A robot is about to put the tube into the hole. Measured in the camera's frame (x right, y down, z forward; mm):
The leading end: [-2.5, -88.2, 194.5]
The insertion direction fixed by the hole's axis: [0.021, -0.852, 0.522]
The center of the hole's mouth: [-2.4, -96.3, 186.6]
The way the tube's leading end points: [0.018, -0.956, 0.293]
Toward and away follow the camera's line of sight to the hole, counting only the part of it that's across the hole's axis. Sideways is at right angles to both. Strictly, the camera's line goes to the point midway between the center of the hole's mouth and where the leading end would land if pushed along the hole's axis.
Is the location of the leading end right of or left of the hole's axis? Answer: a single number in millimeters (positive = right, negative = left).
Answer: 0.6
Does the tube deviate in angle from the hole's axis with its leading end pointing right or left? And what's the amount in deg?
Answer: 1° left
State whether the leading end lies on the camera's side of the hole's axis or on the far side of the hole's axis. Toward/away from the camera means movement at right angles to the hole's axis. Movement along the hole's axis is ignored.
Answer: far side
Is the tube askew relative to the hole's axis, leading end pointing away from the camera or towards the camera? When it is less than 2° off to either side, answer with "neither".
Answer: towards
